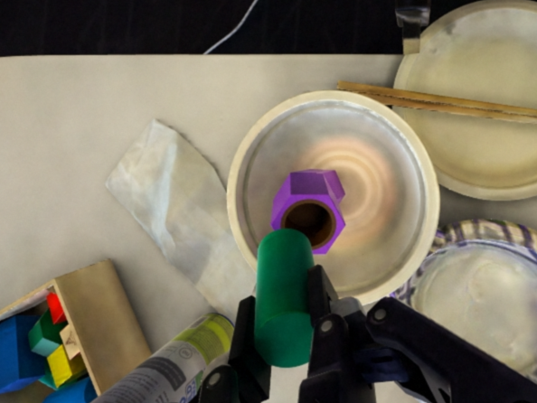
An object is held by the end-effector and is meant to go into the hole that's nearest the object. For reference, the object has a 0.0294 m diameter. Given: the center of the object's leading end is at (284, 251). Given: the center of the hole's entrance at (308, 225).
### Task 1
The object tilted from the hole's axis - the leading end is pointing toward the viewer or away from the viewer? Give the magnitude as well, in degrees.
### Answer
6.4° toward
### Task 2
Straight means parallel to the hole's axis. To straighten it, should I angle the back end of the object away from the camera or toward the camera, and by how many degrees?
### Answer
Toward the camera, 6.4 degrees
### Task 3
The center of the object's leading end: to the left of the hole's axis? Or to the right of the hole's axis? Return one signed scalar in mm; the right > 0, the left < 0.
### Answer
-14.6
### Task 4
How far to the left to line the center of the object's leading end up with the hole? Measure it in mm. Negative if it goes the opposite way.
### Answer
-14.6
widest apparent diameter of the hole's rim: 48 px
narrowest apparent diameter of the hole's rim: 43 px
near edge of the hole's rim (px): (307, 203)
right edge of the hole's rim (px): (332, 223)
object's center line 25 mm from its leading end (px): (287, 282)
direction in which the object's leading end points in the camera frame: [-0.15, -0.34, 0.93]
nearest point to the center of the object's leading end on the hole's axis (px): (311, 249)
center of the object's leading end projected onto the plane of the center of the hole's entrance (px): (285, 226)
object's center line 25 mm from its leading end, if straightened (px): (284, 277)
